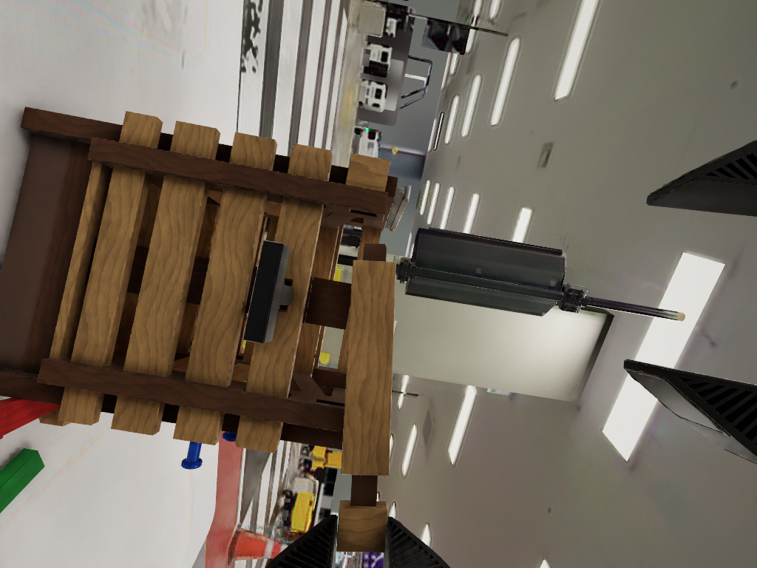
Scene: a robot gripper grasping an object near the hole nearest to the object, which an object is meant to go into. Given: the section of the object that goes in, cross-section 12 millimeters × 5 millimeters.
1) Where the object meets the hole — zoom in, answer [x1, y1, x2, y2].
[290, 160, 460, 330]
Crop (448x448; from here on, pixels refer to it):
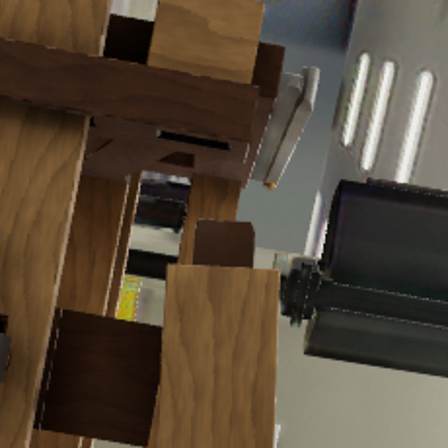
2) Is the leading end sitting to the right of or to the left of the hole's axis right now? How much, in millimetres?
Right, 9.3 mm
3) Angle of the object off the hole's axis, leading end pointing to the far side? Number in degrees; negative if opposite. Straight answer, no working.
8.4
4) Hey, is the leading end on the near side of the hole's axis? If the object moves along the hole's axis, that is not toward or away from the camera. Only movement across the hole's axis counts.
Yes
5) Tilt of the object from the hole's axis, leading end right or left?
Left
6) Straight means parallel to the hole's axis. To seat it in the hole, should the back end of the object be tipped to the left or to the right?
left
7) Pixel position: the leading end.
(225, 222)
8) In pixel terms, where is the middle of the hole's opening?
(193, 140)
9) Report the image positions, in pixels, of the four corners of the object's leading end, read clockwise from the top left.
(196, 217), (253, 220), (252, 227), (196, 224)
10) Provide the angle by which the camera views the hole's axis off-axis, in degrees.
76.5 degrees
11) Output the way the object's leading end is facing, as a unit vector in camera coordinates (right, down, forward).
[0.04, -0.98, 0.19]
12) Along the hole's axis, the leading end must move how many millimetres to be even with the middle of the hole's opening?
17.5 mm
